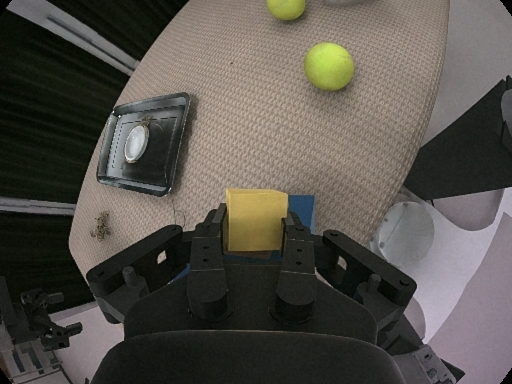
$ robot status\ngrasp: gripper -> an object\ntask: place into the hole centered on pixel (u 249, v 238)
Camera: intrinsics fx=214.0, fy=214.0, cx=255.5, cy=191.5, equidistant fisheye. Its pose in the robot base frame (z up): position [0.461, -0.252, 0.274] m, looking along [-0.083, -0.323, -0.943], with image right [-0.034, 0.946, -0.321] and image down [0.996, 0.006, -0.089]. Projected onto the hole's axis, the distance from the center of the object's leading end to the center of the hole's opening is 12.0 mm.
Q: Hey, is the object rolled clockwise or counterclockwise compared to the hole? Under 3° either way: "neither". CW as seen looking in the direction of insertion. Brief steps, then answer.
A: Across its leading end, its midline runs from (226, 242) to (277, 241)
Matched to the hole, that would run from (229, 238) to (277, 245)
So it's rolled about 29° counterclockwise
=> Counterclockwise

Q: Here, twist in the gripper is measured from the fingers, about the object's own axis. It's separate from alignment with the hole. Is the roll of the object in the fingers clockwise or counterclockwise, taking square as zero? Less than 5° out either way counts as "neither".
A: Counterclockwise

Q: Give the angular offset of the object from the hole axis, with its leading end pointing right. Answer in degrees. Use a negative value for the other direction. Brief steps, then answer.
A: Leading end at (252, 242)
30 mm back along its center line: (254, 199)
If it were straight, that would be at (245, 204)
The difference has a component of 9.0 px right
At about 1.53 px/mm, that's 9.0 / 1.53 = 5.9 mm
Its back end leans asin(5.9 / 30) = 11° that way, so its leading end points left
=> -11

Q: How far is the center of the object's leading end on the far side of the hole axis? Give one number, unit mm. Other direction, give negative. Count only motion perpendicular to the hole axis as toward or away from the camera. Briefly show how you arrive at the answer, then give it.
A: Leading end at (252, 242), hole at (249, 238)
Gap along the axis ≈ 12.0 mm
Pushed straight in, it lands at (254, 255)
Its miss has a component of 16.9 px towards the camera
Scale that way ≈ 0.78 px/mm
Offset = 16.9 / 0.78 = 21.7 mm
=> -21.7

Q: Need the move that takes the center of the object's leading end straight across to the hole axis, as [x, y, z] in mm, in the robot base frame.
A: [-9.4, -10.3, -16.7]

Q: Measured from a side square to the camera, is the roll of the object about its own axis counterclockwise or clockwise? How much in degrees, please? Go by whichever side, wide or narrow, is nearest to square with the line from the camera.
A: Counterclockwise, 11°

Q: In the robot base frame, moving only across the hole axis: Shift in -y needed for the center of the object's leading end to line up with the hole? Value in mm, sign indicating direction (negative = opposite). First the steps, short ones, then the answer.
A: Move right ≈ -1.5 mm, along [-0.20, 0.91, -0.36]
Move away from the camera ≈ 21.7 mm, along [-0.45, -0.41, -0.79]
y: -1.5 × 0.91 + 21.7 × -0.41 = -10.3 mm
=> 10.3

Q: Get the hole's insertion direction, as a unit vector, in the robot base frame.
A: [0.87, 0.00, -0.49]

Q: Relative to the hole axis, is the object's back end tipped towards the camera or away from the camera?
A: Away

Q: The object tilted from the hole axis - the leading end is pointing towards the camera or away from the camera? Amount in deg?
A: Towards, 18°

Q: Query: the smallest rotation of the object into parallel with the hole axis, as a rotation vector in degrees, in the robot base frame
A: [2, 21, 3]

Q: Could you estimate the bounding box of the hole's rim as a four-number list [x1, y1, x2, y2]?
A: [220, 225, 276, 255]

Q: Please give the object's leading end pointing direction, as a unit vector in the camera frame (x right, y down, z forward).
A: [-0.04, 1.00, 0.08]

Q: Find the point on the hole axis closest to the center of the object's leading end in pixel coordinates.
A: (247, 226)

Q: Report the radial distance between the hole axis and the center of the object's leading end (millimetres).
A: 21.7 mm
